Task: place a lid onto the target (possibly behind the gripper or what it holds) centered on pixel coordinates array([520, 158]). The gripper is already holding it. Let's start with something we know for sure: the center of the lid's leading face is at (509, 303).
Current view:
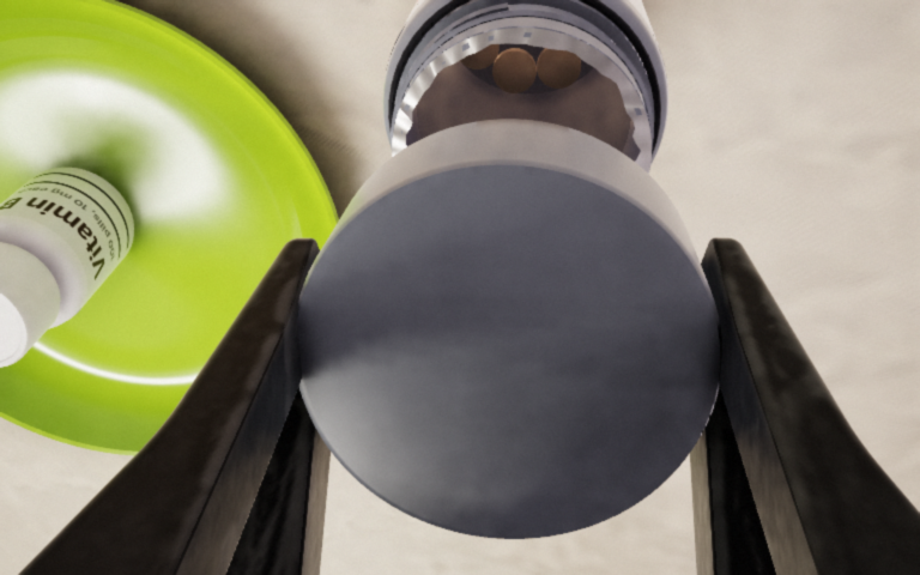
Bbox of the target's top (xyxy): [391, 28, 653, 272]
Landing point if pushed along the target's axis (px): (516, 203)

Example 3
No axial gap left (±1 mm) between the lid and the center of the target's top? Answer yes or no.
No
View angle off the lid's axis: 25°
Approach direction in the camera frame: [0.09, -0.51, 0.86]

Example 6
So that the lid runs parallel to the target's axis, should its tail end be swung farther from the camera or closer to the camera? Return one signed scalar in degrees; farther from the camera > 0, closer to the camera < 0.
+7

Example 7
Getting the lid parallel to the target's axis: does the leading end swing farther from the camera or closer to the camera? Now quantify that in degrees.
Closer, 7°
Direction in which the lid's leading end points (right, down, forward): [0.09, -0.41, 0.91]
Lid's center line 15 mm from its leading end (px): (503, 358)
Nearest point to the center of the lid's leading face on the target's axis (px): (513, 251)

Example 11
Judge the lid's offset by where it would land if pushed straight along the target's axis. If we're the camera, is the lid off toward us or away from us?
away from us

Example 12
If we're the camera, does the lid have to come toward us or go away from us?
toward us
